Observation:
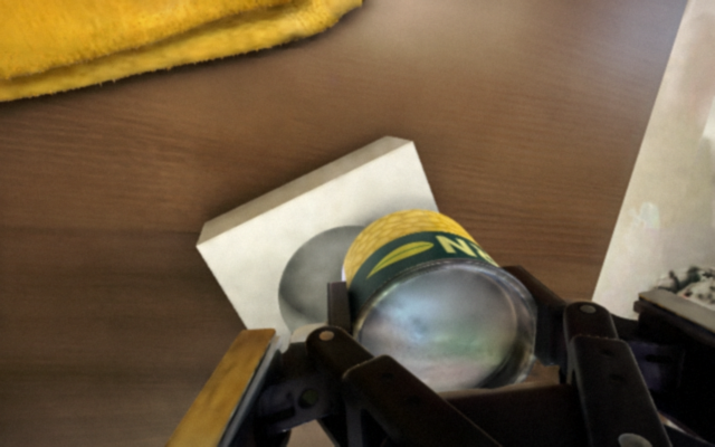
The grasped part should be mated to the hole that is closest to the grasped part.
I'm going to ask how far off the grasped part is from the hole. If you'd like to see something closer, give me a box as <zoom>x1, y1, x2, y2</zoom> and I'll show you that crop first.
<zoom>170, 27, 590, 447</zoom>
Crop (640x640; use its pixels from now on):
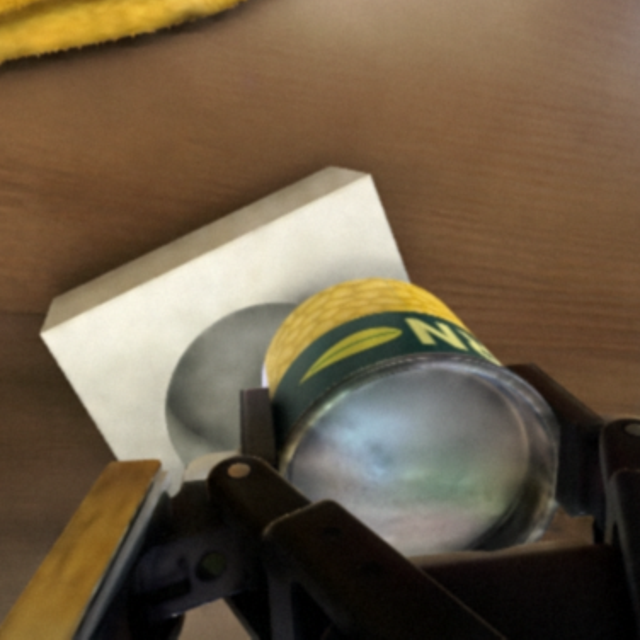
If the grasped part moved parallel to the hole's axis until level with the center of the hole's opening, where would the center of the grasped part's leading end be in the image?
(359, 369)
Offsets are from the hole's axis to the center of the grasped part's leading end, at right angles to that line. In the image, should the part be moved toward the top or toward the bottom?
Bottom
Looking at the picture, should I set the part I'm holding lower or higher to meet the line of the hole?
lower
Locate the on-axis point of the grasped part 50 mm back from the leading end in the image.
(413, 477)
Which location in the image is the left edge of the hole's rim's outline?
(165, 415)
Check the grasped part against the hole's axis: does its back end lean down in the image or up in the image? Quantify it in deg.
down, 4°
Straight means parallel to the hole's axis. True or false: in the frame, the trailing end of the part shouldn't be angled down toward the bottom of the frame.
True
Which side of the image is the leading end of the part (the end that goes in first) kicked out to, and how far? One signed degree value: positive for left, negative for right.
-9°
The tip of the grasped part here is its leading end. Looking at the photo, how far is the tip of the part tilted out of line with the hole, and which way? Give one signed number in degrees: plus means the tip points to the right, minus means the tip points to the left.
9°
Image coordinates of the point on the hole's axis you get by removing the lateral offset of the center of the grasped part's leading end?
(276, 412)
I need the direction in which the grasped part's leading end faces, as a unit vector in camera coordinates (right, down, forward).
[-0.09, -0.34, 0.94]
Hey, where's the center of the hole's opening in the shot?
(272, 403)
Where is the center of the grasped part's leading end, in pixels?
(366, 376)
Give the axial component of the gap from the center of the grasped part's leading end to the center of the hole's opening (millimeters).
6 mm
